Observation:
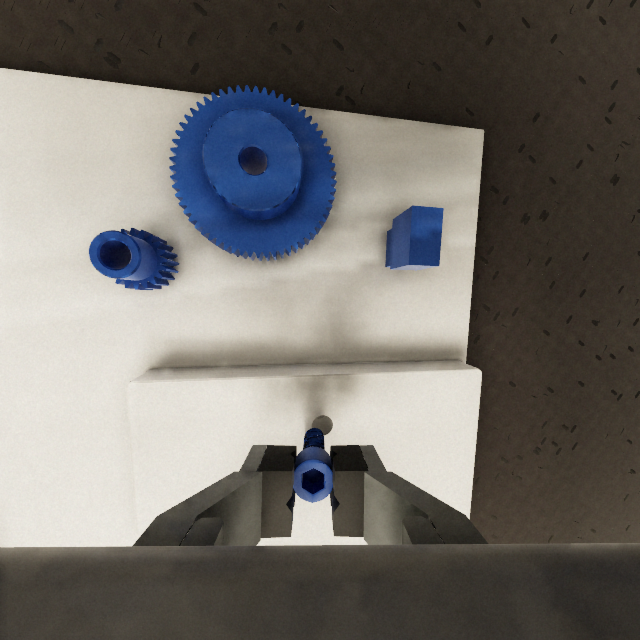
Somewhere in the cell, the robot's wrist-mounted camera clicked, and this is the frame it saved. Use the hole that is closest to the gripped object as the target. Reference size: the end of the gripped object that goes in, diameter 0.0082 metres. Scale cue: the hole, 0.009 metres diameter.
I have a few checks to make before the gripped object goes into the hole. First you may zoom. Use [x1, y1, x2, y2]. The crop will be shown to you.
[260, 370, 400, 510]
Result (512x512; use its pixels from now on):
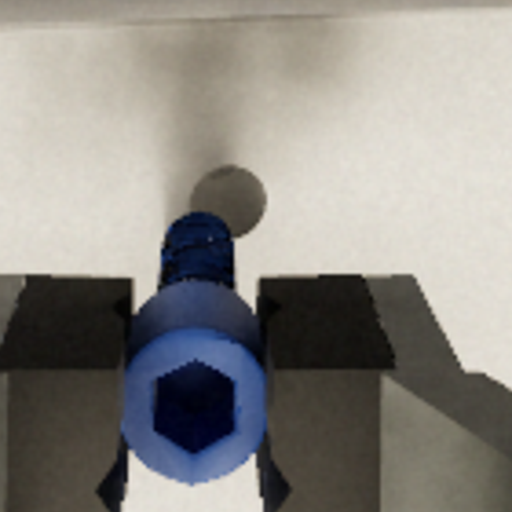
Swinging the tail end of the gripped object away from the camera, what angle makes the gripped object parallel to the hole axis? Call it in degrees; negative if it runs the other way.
9
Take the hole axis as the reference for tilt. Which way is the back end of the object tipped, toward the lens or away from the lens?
Toward the lens
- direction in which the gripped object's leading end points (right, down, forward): [-0.01, 0.03, 1.00]
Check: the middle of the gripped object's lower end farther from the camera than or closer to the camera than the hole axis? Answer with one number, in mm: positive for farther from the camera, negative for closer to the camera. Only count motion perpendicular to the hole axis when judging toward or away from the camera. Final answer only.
2.6
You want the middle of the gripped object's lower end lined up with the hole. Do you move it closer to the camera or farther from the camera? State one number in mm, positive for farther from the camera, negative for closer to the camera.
-2.6
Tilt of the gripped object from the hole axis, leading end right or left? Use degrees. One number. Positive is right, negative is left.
6
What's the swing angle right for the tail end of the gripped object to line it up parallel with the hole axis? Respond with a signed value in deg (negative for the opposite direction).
6
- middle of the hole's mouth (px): (228, 203)
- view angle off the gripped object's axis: 24°
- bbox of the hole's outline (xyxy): [190, 167, 265, 240]
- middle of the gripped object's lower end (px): (198, 245)
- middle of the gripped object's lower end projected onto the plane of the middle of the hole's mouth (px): (196, 235)
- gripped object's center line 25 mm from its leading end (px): (194, 380)
